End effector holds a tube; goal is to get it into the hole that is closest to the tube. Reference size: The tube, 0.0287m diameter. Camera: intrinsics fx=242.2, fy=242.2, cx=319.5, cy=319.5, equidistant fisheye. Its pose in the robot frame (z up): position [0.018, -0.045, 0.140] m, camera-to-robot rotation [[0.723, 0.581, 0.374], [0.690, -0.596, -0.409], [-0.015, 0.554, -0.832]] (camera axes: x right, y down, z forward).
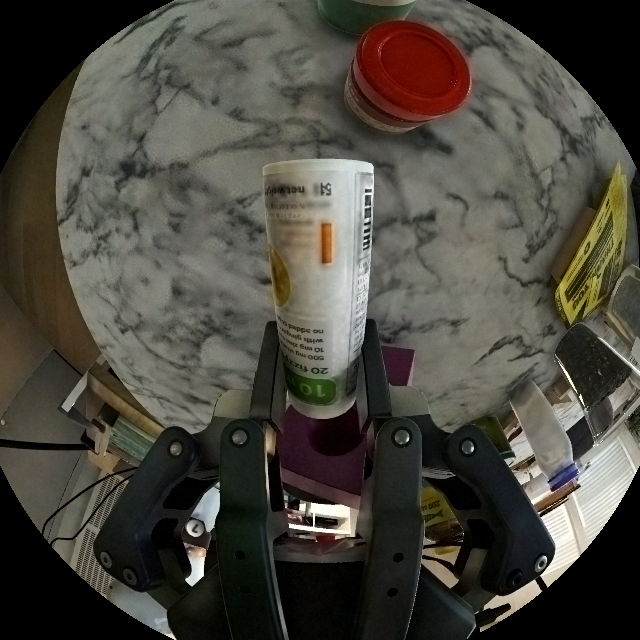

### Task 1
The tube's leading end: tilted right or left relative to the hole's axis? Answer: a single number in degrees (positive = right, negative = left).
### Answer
-9.7
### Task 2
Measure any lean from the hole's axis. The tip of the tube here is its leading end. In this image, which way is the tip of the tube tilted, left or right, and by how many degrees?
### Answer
Left, 9.7 degrees
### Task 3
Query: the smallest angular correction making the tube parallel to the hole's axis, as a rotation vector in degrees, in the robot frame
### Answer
[0, 1, 10]
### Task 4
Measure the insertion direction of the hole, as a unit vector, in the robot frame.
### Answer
[0.81, -0.58, 0.00]
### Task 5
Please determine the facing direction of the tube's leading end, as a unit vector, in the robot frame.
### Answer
[0.70, -0.71, 0.01]
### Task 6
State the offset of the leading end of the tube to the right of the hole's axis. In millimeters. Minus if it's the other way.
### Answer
-0.7
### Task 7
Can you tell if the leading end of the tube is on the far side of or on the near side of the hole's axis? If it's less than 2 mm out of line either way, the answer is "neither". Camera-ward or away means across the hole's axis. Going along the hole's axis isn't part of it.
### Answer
neither
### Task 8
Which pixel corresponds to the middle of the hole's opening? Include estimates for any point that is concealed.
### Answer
(335, 429)
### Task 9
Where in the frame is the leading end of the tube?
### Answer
(322, 390)
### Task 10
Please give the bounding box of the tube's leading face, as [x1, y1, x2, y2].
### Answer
[288, 367, 357, 419]
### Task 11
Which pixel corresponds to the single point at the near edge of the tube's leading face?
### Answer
(330, 418)
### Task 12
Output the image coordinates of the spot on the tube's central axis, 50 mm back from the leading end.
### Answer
(320, 276)
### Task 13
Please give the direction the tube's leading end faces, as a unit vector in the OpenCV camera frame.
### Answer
[0.02, 0.84, 0.54]
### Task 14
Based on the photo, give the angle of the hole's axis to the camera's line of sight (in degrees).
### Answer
31.2°
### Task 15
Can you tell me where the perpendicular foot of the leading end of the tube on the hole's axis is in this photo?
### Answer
(324, 390)
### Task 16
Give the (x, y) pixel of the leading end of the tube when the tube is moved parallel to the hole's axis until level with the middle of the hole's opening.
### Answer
(333, 429)
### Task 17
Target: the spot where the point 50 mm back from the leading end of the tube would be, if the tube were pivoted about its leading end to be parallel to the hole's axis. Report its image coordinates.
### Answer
(291, 280)
